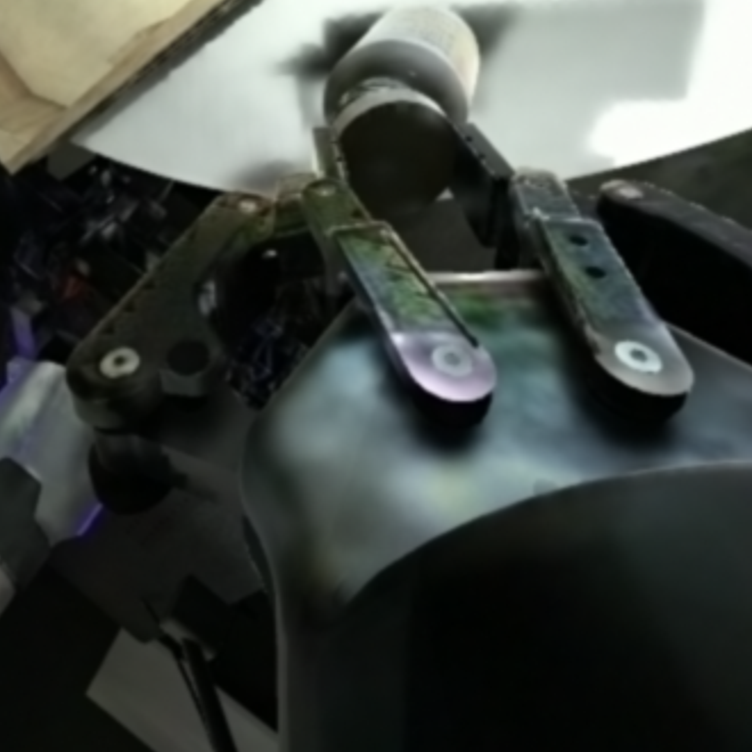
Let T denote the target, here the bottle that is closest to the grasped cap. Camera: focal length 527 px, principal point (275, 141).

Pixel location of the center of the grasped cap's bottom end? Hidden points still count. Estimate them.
(388, 146)
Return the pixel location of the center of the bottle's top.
(375, 140)
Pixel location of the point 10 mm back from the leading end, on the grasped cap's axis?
(395, 160)
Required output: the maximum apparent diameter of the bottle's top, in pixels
101
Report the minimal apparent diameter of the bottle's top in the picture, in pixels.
87
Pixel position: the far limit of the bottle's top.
(357, 177)
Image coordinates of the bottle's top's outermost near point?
(396, 98)
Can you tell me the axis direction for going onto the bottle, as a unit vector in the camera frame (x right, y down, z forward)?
[0.39, -0.43, 0.82]
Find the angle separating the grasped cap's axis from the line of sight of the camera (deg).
28
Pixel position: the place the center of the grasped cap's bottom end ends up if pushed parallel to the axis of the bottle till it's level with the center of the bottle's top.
(395, 133)
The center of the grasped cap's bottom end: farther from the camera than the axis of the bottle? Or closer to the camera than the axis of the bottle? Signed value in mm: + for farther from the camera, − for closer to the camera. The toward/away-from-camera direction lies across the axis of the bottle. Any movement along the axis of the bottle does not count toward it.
-6
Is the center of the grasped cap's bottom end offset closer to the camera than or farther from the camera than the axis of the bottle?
closer
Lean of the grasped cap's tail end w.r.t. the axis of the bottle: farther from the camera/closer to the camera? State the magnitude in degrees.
11° closer
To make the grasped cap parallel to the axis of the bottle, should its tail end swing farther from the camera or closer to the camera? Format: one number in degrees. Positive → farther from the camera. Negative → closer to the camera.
11
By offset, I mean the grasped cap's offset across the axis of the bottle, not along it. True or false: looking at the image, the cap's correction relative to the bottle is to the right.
False
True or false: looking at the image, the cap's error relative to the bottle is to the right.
True
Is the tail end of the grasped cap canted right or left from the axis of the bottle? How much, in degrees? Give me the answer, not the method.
21° right
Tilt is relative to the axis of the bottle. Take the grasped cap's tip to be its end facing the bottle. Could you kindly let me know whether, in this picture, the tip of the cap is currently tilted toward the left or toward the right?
The tip is tilted toward the left.
